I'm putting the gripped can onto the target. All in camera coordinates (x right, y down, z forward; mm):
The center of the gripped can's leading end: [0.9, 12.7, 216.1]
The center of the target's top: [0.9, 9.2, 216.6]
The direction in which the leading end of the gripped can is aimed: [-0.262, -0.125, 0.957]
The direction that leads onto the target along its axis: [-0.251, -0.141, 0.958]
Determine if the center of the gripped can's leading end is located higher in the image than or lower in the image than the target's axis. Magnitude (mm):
lower, 3.3 mm
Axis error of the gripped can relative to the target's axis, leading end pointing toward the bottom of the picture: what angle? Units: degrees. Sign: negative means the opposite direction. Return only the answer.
+1
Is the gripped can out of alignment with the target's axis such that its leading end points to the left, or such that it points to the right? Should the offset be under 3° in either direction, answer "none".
none
